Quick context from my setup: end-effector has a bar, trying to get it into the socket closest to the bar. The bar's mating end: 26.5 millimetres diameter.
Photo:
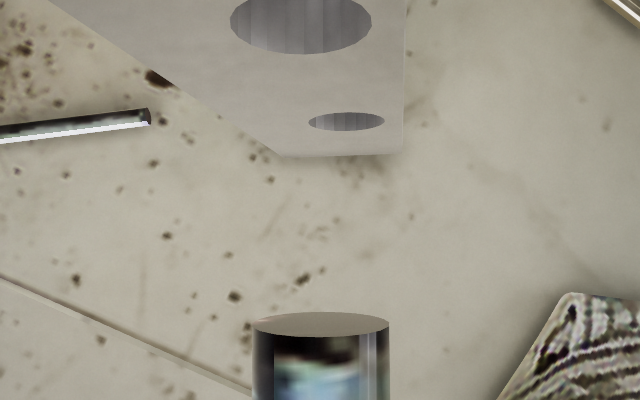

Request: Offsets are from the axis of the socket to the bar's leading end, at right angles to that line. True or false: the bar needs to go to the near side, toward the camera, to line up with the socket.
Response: True

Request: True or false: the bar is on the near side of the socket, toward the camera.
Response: False

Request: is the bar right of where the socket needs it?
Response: yes
